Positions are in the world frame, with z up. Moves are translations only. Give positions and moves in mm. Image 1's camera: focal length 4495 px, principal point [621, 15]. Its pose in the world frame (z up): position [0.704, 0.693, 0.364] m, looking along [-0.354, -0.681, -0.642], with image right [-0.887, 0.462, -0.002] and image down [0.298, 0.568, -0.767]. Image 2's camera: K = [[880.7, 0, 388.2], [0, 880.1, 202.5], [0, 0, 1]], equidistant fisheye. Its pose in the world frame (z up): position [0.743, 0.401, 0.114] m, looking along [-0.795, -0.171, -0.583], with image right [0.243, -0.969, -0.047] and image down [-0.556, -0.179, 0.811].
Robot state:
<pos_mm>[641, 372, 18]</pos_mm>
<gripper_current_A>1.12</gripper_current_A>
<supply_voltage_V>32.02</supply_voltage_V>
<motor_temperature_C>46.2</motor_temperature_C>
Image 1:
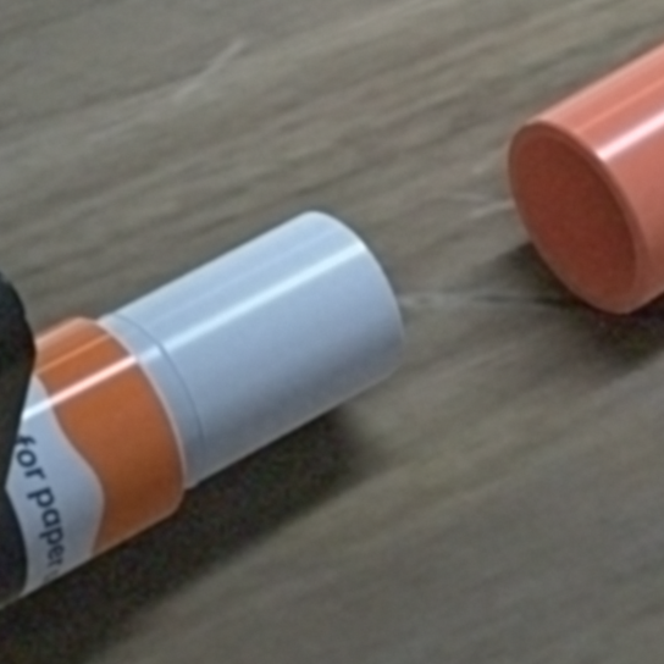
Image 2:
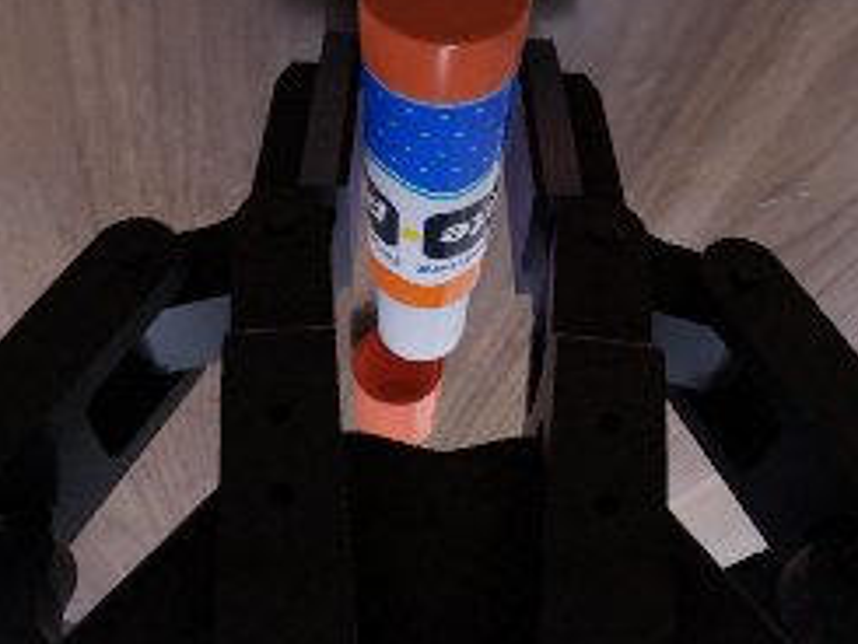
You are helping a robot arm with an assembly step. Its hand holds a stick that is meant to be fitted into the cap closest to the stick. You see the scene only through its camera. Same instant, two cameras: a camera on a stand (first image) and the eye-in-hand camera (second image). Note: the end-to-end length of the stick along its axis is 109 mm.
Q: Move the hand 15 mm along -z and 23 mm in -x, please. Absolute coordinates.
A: [618, 372, 3]
